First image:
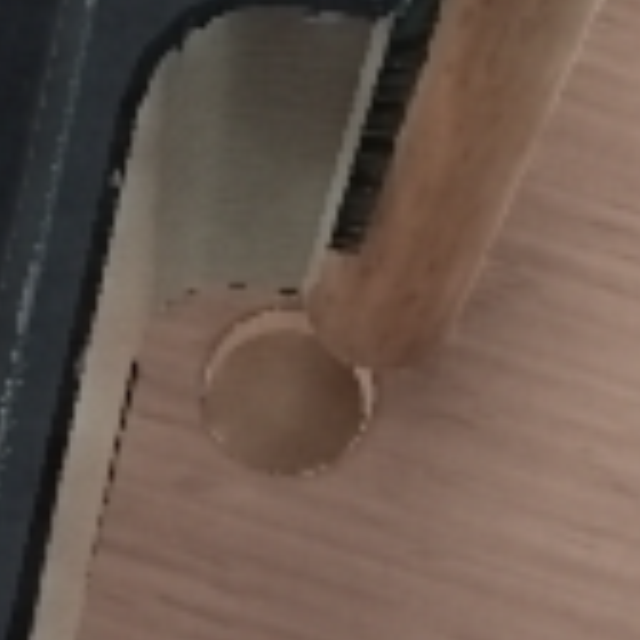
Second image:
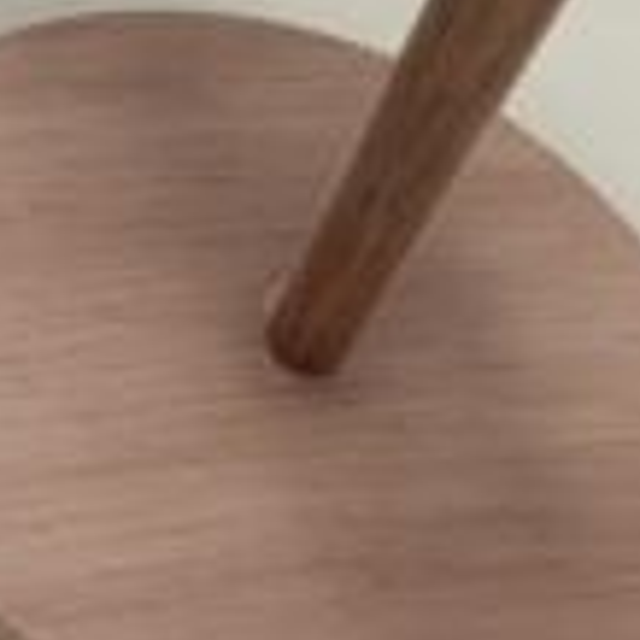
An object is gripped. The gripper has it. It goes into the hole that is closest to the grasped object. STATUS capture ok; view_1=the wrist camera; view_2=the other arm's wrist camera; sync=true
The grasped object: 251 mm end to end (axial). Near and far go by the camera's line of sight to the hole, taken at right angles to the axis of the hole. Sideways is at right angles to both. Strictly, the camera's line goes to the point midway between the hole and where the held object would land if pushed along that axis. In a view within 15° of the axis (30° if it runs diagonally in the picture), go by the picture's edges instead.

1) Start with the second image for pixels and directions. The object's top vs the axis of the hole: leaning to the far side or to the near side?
Near side
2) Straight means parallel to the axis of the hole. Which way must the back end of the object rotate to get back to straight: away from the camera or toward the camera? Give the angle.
Away from the camera, 4°
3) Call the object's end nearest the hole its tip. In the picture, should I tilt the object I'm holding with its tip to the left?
No
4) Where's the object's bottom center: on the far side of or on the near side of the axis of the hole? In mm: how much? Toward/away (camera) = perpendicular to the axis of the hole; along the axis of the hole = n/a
Near side, 9 mm
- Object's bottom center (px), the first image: (381, 296)
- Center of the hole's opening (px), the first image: (288, 389)
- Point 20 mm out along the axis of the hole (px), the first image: (299, 345)
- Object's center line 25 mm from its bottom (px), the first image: (414, 202)
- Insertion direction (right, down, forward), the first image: [-0.15, 0.29, 0.95]
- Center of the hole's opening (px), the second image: (307, 304)
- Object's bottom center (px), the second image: (304, 345)
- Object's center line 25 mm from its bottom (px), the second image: (362, 239)
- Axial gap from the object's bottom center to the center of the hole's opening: 1 mm
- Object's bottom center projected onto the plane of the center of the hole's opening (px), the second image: (301, 352)
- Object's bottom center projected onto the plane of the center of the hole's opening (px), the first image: (379, 300)
